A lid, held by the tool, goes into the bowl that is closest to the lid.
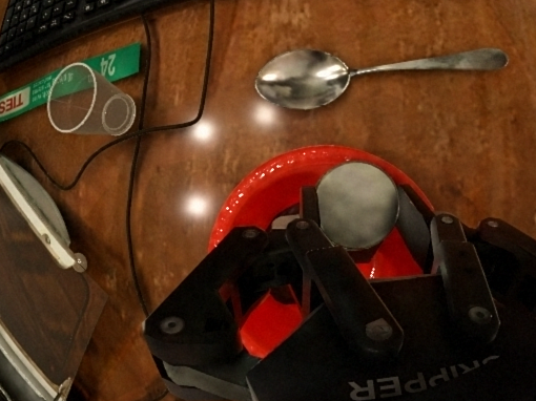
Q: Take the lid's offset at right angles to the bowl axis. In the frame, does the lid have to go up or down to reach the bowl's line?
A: It has to go down in the frame.
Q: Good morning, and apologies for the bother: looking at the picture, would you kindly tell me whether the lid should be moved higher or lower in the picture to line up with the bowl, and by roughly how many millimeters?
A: Lower, by 39.7 mm
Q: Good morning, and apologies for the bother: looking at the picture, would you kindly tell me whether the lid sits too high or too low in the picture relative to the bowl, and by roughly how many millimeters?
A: Too high, by 39.7 mm
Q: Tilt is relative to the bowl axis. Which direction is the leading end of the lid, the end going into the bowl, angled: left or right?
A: left
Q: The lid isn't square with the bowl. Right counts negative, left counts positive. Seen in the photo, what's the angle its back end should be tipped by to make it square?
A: 8°
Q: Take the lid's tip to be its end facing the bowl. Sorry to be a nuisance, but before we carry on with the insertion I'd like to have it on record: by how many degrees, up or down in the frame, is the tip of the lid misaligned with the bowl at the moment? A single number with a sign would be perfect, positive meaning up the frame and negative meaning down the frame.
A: -8°
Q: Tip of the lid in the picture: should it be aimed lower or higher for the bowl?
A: higher
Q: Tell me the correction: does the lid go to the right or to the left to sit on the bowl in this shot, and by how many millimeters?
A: To the left, 13.9 millimeters
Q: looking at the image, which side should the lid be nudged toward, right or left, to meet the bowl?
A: left
